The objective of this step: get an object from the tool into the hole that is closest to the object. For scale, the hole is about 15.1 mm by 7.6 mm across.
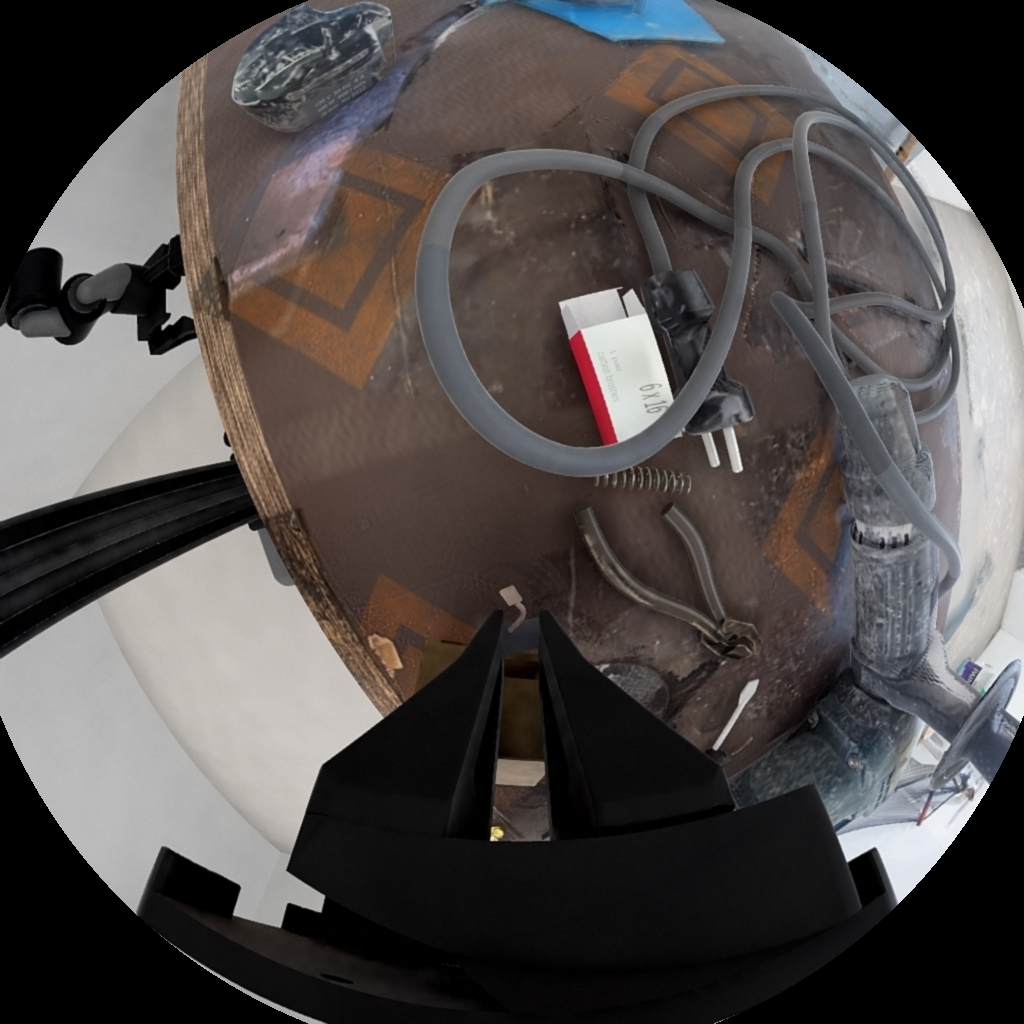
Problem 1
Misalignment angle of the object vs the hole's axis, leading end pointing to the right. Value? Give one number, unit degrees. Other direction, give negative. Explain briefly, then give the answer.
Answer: Leading end at (521, 645)
20 mm back along its center line: (519, 607)
If it were straight, that would be at (532, 604)
The difference has a component of 11.7 px to the left
At about 3.68 px/mm, that's 11.7 / 3.68 = 3.2 mm
Its rear end leans asin(3.2 / 20) = 9° that way, so its leading end points to the right
Answer: 9
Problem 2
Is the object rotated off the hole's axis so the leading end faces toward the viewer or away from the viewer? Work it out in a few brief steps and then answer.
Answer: Leading end at (521, 645)
20 mm back along its center line: (519, 607)
If it were straight, that would be at (532, 604)
The difference has a component of 5.4 px toward the viewer
At about 2.76 px/mm, that's 5.4 / 2.76 = 2.0 mm
Its rear end leans asin(2.0 / 20) = 6° that way, so its leading end points away from the viewer
Answer: Away
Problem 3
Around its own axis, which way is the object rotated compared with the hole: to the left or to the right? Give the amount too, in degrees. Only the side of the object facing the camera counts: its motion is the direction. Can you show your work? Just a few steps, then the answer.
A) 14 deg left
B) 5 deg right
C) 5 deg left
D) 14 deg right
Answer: Across its leading end, its midline runs from (501, 648) to (540, 641)
Matched to the hole, that would run from (501, 645) to (541, 645)
So it's rolled about 14° to the right
Answer: D
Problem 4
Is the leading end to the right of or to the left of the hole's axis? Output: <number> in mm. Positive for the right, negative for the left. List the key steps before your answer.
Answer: Leading end at (521, 645), hole at (519, 669)
Gap along the axis ≈ 15.2 mm
Pushed straight in, it lands at (514, 669)
Its miss has a component of 4.9 px to the left
Scale that way ≈ 2.93 px/mm
Offset = 4.9 / 2.93 = 1.7 mm
Answer: -1.7
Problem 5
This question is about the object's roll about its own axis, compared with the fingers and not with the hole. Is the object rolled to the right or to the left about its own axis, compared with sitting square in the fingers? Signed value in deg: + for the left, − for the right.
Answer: -12
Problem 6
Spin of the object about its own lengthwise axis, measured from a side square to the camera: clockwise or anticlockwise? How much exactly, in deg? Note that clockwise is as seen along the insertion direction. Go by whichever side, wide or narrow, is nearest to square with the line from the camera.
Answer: Anticlockwise, 10 deg
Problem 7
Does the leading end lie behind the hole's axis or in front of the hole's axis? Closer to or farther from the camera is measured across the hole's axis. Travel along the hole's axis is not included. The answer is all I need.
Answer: In front
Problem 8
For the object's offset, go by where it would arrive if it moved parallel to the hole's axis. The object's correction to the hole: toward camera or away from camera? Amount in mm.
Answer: Away from camera, 0.6 mm.
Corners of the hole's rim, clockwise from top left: (498, 657), (541, 661), (541, 680), (496, 676)
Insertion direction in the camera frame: [-0.14, 0.80, 0.58]
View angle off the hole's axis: 32 deg
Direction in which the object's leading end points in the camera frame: [0.04, 0.78, 0.63]
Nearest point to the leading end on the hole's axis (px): (526, 645)
